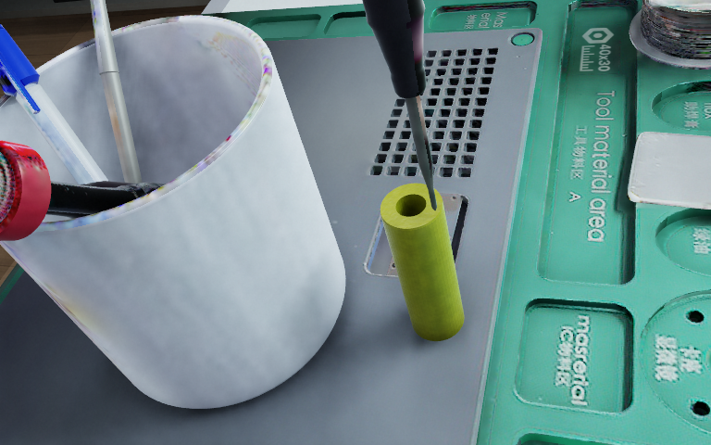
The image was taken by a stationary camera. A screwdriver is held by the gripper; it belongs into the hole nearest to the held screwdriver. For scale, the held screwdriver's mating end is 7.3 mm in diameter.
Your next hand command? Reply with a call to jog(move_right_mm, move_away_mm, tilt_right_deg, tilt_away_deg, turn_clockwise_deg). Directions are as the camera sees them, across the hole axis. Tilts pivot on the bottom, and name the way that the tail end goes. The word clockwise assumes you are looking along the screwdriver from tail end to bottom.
jog(-5.7, 4.5, 0, -7, 0)
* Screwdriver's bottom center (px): (435, 210)
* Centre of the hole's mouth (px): (410, 205)
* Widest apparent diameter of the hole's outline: 31 px
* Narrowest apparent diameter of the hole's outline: 22 px
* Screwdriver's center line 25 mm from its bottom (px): (418, 126)
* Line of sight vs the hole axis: 45 degrees
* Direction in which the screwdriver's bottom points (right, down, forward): [0.22, 0.75, 0.62]
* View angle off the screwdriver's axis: 51 degrees
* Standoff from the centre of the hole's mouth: 0.9 mm
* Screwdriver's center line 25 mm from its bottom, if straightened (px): (419, 134)
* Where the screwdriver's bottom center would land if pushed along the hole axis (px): (435, 212)
